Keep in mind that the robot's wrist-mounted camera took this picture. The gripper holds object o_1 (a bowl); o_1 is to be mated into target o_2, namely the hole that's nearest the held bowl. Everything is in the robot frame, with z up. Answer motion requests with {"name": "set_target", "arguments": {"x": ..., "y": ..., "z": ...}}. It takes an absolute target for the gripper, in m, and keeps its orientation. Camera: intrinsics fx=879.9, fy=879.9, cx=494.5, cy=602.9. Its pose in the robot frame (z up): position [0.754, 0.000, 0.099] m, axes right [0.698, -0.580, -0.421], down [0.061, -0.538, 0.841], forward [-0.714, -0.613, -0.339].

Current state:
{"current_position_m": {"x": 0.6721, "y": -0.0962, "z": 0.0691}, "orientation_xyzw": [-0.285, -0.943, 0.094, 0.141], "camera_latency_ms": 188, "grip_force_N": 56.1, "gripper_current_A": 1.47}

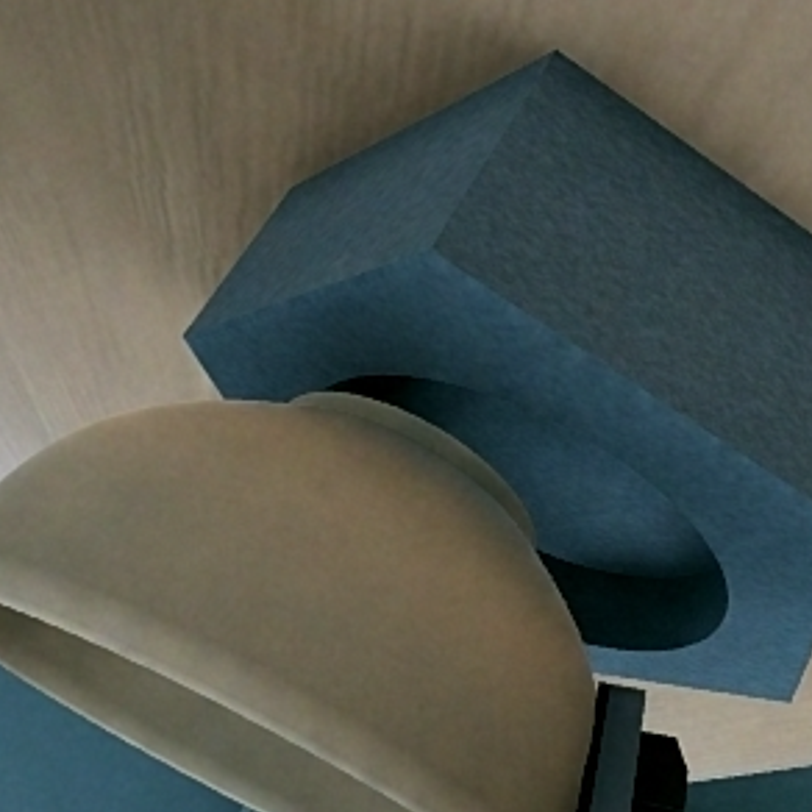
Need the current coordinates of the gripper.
{"x": 0.6721, "y": -0.0962, "z": 0.0691}
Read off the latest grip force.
56.1 N
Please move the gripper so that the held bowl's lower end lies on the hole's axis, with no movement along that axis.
{"name": "set_target", "arguments": {"x": 0.6776, "y": -0.1155, "z": 0.0691}}
